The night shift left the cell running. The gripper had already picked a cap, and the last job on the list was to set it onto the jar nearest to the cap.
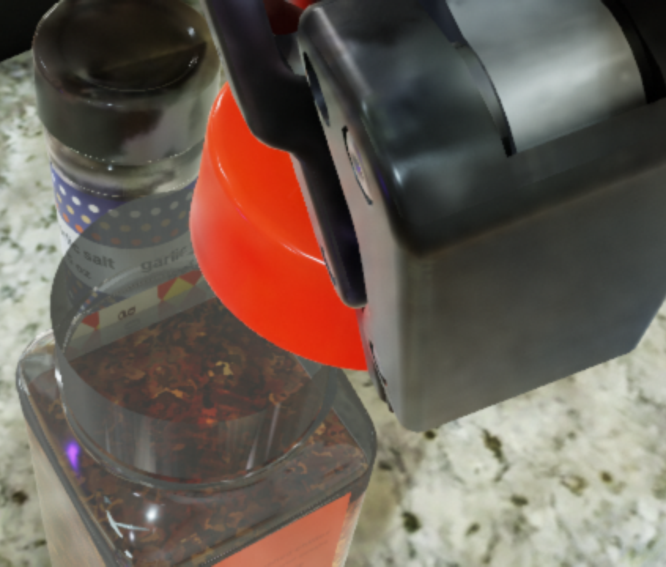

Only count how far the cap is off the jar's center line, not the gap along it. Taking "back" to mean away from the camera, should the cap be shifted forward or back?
forward
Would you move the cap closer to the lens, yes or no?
Yes
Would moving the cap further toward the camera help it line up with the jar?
Yes
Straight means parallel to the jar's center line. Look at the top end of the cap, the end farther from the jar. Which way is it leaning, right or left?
Right
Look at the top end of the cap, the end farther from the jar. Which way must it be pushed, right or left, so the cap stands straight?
Left
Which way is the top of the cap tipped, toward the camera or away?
away
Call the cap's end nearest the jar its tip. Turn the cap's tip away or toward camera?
away
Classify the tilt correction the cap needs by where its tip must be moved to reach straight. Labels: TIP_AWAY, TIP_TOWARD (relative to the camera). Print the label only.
TIP_AWAY
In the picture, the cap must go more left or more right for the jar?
More left
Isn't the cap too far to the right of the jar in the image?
Yes
